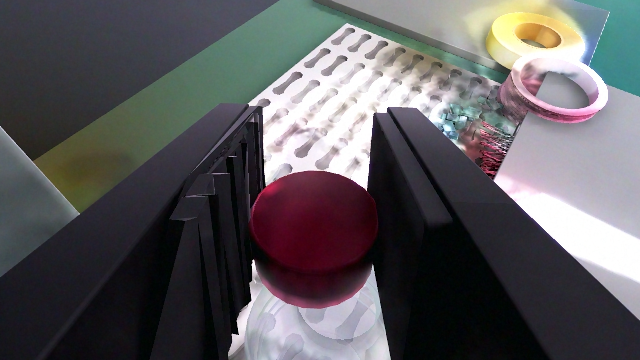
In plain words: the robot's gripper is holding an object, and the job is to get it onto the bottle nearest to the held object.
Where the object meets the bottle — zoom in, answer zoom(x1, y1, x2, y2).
zoom(200, 140, 420, 360)
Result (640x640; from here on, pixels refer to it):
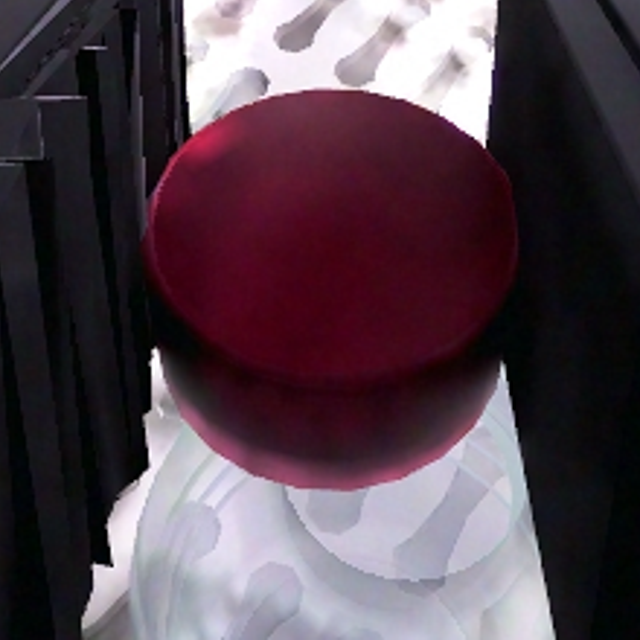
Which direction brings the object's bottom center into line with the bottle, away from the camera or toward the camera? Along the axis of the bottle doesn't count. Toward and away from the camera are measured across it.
Toward
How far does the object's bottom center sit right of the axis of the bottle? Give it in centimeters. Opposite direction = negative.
-0.69
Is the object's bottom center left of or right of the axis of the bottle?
Left
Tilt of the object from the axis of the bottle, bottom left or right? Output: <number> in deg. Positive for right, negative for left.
+1
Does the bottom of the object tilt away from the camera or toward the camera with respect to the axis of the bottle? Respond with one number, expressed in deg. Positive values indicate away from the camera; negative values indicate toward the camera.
-7
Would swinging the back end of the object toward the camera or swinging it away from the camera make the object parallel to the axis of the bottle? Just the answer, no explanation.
Toward
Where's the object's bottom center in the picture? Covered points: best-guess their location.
(331, 332)
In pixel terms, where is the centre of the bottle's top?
(405, 446)
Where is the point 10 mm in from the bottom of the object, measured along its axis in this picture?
(333, 251)
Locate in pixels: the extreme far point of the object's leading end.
(352, 201)
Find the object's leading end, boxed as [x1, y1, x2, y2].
[159, 200, 502, 497]
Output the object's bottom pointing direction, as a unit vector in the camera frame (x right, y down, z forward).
[-0.02, 0.69, 0.72]
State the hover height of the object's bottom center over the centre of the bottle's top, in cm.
1.83 cm
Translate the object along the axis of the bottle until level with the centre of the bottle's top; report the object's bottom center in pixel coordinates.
(328, 423)
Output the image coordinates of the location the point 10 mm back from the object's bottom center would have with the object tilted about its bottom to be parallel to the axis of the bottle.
(334, 267)
